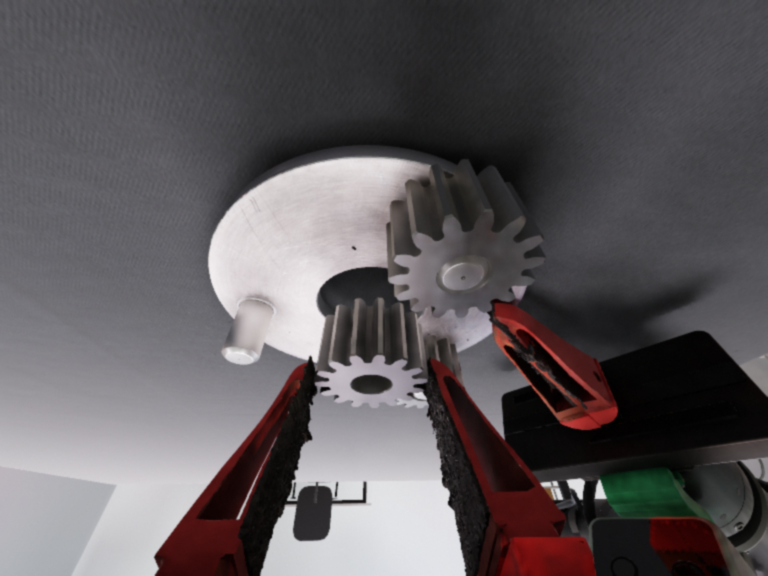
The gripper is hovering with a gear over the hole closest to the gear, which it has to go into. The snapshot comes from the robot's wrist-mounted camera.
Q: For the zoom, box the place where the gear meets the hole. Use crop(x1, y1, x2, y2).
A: crop(300, 220, 490, 410)
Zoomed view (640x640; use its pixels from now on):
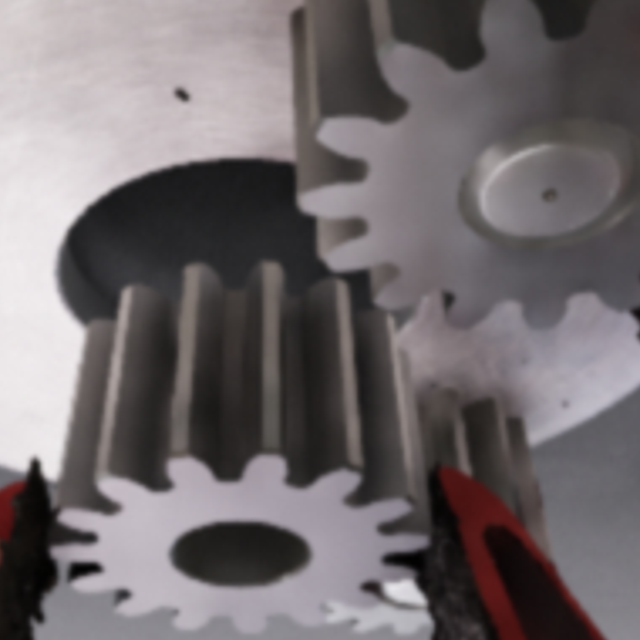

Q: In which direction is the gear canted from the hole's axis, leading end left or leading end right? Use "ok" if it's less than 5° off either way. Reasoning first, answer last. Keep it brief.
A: Leading end at (244, 370)
20 mm back along its center line: (241, 512)
If it were straight, that would be at (242, 518)
The difference has a component of 1.3 px left
At about 8.71 px/mm, that's 1.3 / 8.71 = 0.1 mm
Its tail end leans asin(0.1 / 20) = 0° that way
Final answer: ok

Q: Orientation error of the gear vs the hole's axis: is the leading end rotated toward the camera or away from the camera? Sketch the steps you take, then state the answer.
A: Leading end at (244, 370)
20 mm back along its center line: (241, 512)
If it were straight, that would be at (242, 518)
The difference has a component of 6.1 px toward the camera
At about 3.64 px/mm, that's 6.1 / 3.64 = 1.7 mm
Its tail end leans asin(1.7 / 20) = 5° that way, so its leading end points away from the camera
Final answer: away
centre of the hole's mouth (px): (244, 290)
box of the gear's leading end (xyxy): [78, 258, 408, 457]
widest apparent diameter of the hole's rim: 367 px
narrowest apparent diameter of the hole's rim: 223 px
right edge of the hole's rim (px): (427, 292)
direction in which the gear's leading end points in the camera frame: [-0.01, -0.70, 0.71]
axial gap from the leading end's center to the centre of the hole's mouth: 12.8 mm
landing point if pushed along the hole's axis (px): (245, 291)
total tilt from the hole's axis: 5°
